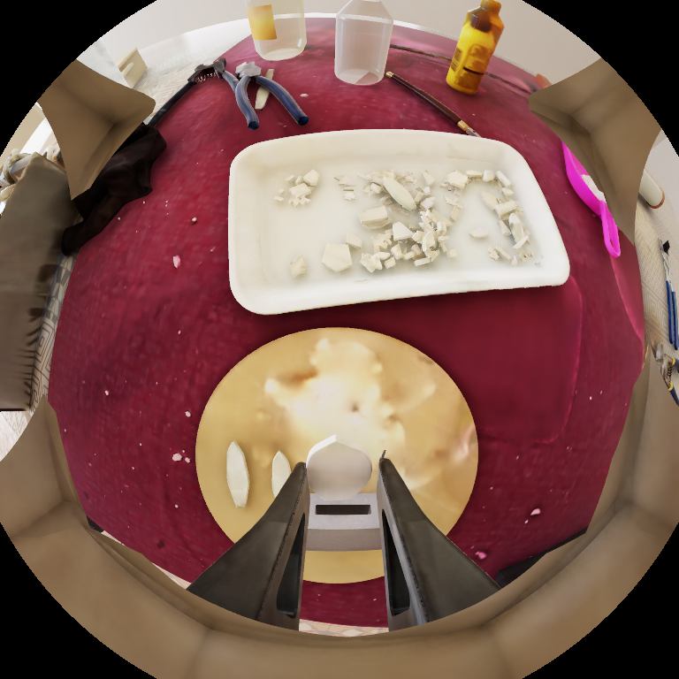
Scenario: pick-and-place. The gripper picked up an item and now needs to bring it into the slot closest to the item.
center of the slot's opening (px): (343, 509)
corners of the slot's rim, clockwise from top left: (315, 504), (370, 503), (371, 514), (314, 514)
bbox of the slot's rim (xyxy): [314, 503, 371, 514]
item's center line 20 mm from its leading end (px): (337, 473)
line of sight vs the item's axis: 30.2 deg
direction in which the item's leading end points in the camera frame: [-0.03, 0.90, 0.43]
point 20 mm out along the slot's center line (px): (345, 490)
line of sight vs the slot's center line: 28.4 deg
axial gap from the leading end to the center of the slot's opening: 20.8 mm
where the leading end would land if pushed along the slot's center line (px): (335, 517)
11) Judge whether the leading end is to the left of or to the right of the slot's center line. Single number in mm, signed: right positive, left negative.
-3.6
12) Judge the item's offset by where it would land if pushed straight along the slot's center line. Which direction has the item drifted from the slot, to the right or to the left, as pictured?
It has drifted to the left.
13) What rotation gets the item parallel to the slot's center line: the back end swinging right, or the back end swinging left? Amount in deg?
0.0 deg
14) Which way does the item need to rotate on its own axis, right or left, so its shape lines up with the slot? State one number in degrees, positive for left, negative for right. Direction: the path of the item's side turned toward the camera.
+0.6
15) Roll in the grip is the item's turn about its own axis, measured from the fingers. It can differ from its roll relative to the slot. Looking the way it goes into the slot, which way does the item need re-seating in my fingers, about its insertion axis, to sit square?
Clockwise
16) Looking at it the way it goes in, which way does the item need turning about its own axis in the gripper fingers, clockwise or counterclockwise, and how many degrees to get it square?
2.6° clockwise
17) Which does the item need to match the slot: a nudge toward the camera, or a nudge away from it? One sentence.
It needs a nudge away from the camera.
